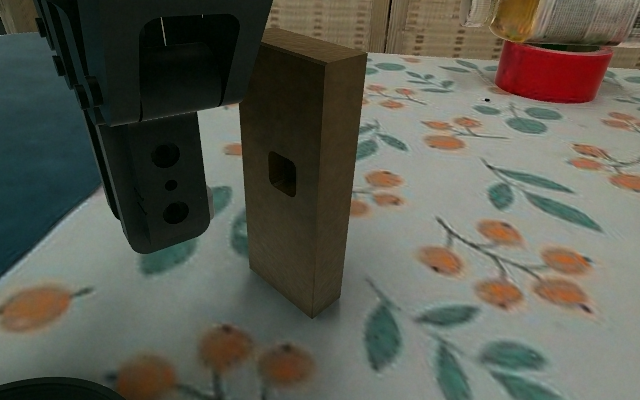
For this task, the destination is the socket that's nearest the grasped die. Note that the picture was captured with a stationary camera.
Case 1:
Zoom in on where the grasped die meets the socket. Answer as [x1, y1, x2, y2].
[190, 100, 340, 250]
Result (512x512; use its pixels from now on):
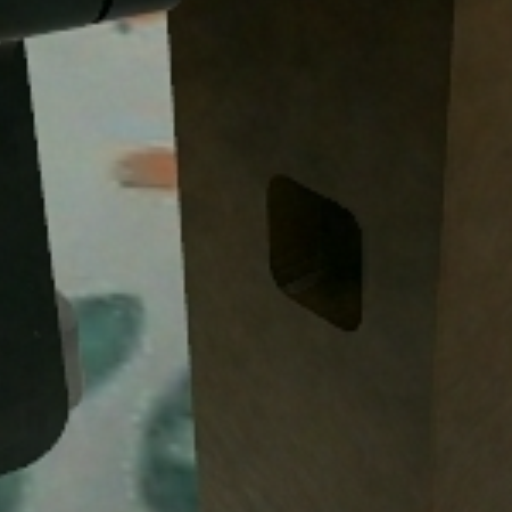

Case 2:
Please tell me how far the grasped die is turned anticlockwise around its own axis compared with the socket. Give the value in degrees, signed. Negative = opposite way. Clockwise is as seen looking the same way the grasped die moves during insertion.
1
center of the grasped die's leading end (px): (63, 328)

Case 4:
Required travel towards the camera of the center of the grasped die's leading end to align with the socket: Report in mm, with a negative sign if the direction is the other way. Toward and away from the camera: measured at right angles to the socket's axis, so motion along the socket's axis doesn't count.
5.2

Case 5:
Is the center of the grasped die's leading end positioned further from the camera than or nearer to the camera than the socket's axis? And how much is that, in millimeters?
5.2 mm further

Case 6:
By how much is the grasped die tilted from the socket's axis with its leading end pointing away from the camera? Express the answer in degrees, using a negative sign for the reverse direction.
-8

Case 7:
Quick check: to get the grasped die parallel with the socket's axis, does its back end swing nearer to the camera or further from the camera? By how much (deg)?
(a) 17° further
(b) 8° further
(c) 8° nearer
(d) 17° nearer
c

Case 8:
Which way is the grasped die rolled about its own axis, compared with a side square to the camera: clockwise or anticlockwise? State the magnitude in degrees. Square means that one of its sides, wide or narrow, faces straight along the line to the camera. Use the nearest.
34° clockwise
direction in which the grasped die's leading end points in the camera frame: [0.80, -0.30, 0.51]
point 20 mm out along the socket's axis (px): (150, 327)
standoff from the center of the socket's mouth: 25.3 mm

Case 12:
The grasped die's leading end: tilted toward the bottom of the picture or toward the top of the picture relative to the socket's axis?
down
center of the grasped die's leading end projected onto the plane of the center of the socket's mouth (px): (275, 237)
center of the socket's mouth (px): (313, 253)
